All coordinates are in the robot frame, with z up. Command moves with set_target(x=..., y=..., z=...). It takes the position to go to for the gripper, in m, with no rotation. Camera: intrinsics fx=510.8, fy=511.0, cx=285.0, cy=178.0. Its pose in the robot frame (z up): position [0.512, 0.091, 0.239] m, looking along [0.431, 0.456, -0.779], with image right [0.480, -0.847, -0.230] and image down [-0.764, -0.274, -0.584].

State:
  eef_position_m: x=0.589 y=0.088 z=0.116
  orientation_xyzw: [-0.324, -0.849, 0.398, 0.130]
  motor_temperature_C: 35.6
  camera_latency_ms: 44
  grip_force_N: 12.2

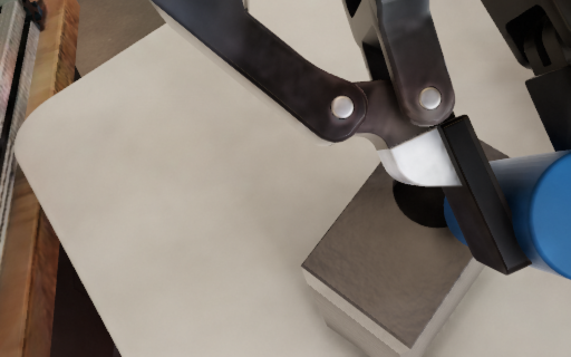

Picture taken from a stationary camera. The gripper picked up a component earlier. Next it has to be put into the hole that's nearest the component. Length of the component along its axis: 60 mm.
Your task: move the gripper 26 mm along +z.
set_target(x=0.589, y=0.088, z=0.142)

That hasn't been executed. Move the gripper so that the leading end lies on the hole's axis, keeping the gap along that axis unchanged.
set_target(x=0.592, y=0.105, z=0.121)
